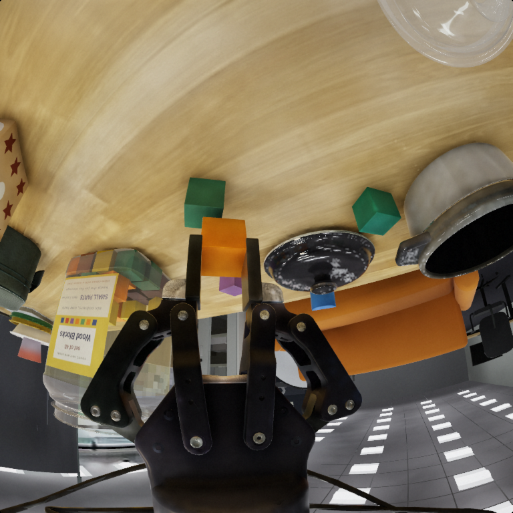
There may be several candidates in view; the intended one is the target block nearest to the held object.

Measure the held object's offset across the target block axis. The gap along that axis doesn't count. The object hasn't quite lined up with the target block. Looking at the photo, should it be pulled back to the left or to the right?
It should be pulled back to the left.
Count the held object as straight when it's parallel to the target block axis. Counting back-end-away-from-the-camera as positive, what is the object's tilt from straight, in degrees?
-14 degrees
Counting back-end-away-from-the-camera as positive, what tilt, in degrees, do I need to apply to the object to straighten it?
14 degrees
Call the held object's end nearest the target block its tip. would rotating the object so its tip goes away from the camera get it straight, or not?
no
